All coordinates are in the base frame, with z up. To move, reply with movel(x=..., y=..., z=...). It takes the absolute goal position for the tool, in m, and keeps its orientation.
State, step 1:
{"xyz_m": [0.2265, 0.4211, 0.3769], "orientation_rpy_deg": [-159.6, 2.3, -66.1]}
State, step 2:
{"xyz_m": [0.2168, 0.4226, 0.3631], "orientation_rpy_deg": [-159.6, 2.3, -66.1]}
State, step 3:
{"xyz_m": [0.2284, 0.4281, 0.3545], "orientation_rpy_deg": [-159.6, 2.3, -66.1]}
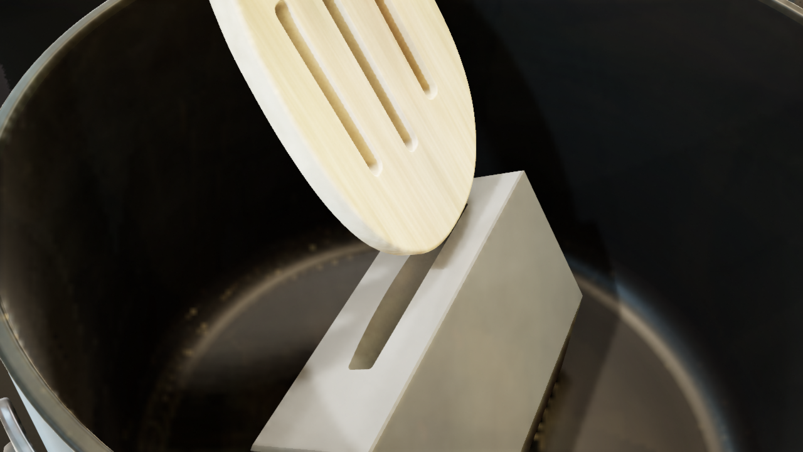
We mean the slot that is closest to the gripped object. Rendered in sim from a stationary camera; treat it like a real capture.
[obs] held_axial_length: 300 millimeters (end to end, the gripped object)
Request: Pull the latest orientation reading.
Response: [-159.6, 2.3, -66.1]
